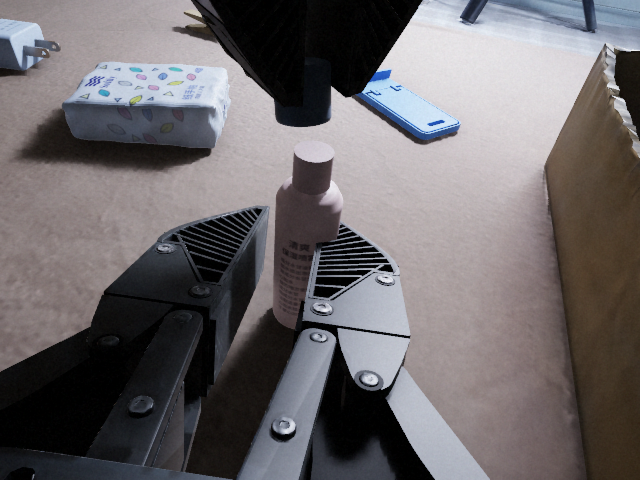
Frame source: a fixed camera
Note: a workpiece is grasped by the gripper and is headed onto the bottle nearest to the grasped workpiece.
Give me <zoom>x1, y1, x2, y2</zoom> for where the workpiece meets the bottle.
<zoom>250, 70, 370, 190</zoom>
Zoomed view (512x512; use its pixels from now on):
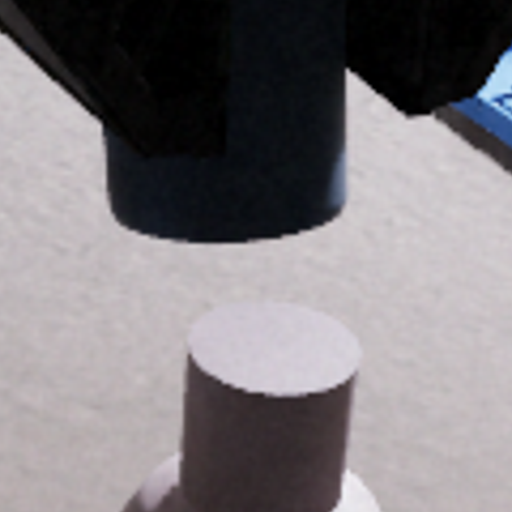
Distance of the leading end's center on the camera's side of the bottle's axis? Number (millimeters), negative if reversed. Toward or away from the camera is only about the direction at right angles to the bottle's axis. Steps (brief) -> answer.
Leading end at [229, 214], bottle at [274, 345]
Gap along the axis ≈ 8.3 mm
Pushed straight on, it lands at [221, 327]
Its miss has a component of 13.0 px away from the camera
Scale that way ≈ 7.99 px/mm
Offset = 13.0 / 7.99 = 1.6 mm
=> -1.6
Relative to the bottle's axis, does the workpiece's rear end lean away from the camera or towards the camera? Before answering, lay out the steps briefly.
If it were straight, the workpiece would be seen about 62° from end-on
It's seen about 75° from end-on
Its rear end leans 75 - 62 = 13° away from the camera, so its leading end points towards the camera
=> away
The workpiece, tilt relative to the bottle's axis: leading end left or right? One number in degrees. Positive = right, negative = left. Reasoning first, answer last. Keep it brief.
Leading end at [229, 214]
10 mm back along its center line: [222, 50]
If it were straight, that would be at [240, 62]
The difference has a component of 19.5 px left
At about 16.59 px/mm, that's 19.5 / 16.59 = 1.2 mm
Its rear end leans asin(1.2 / 10) = 7° that way, so its leading end points right
=> 7
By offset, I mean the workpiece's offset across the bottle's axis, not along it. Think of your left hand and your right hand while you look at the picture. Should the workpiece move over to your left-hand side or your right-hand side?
It should move over to the right-hand side.
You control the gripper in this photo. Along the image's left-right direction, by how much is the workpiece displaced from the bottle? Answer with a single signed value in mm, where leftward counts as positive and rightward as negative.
+3.6 mm
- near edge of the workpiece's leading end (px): [221, 248]
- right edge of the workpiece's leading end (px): [348, 211]
